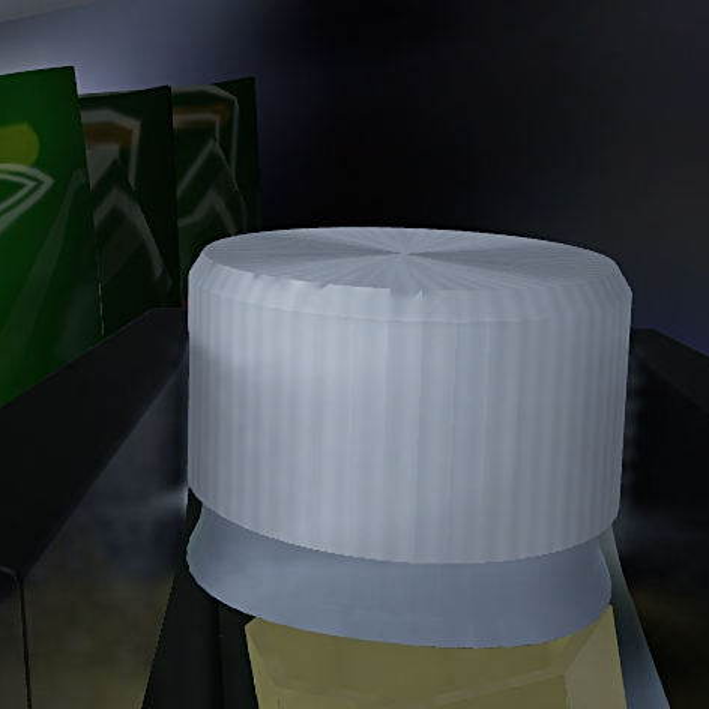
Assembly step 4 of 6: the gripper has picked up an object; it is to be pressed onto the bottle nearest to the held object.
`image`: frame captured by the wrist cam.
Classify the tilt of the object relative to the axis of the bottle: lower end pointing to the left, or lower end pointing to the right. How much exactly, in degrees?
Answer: left, 11 deg

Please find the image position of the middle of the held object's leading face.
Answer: [393, 547]

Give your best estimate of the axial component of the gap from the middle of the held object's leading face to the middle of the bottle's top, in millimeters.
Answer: 5.4 mm

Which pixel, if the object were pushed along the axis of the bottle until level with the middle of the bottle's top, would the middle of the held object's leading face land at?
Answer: [402, 605]

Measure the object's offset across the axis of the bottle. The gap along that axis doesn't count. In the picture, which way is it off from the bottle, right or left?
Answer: left

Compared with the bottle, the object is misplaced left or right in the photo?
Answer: Left

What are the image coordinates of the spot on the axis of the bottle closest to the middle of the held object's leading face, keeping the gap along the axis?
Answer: [410, 557]

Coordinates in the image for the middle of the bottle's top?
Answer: [420, 616]

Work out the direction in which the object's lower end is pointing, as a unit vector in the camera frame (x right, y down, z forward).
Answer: [-0.01, 0.99, 0.13]

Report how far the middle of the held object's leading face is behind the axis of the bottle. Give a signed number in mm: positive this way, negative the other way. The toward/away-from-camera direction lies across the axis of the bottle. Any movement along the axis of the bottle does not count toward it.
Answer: 2.5

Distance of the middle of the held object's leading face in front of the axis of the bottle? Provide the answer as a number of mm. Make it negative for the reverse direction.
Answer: -2.5

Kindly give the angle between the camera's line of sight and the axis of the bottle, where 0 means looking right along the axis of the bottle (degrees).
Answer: 65 deg
